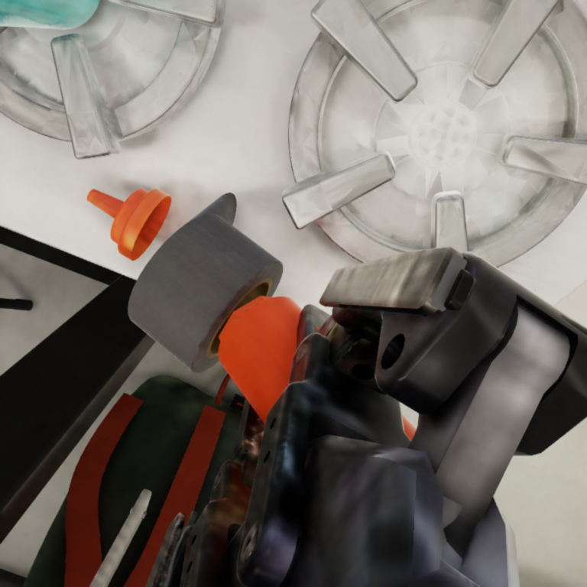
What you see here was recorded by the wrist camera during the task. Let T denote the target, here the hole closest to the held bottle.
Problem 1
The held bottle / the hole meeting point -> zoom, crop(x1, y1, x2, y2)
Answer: crop(140, 190, 370, 420)
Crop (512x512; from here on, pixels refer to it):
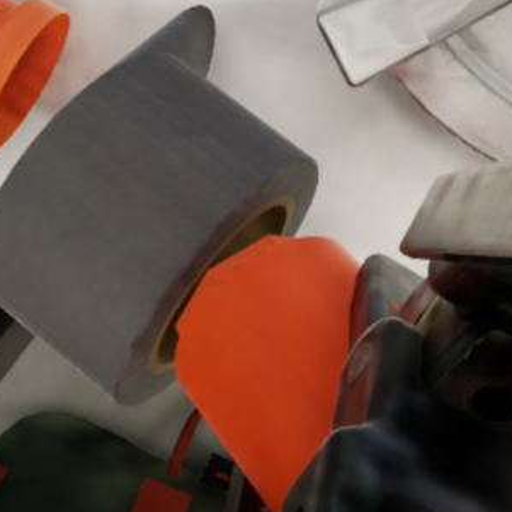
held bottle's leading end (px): (253, 302)
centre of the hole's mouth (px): (224, 285)
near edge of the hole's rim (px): (204, 270)
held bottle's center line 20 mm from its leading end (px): (318, 383)
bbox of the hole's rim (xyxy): [157, 205, 286, 364]
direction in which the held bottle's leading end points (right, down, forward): [-0.56, -0.60, 0.57]
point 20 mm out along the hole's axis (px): (307, 350)
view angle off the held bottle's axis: 55°
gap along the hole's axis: 10.4 mm
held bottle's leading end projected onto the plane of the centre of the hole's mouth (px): (206, 265)
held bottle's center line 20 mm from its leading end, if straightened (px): (346, 375)
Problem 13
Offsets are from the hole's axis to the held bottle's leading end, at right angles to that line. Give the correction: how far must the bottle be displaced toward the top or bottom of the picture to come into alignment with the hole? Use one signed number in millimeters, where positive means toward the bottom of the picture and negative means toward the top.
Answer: +0.8 mm
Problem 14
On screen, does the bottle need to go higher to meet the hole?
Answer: No
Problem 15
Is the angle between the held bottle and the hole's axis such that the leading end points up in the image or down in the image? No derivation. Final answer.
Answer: up
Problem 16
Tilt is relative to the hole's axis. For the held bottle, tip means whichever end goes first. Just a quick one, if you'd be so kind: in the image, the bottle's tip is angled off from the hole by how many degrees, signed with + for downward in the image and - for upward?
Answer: -11°
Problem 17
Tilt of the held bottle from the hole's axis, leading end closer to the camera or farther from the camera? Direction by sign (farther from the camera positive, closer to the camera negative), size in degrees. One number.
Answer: 24
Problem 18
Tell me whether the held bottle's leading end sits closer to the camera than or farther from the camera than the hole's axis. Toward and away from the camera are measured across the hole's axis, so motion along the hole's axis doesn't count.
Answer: closer
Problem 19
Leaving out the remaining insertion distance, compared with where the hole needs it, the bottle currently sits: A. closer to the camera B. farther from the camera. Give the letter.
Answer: A
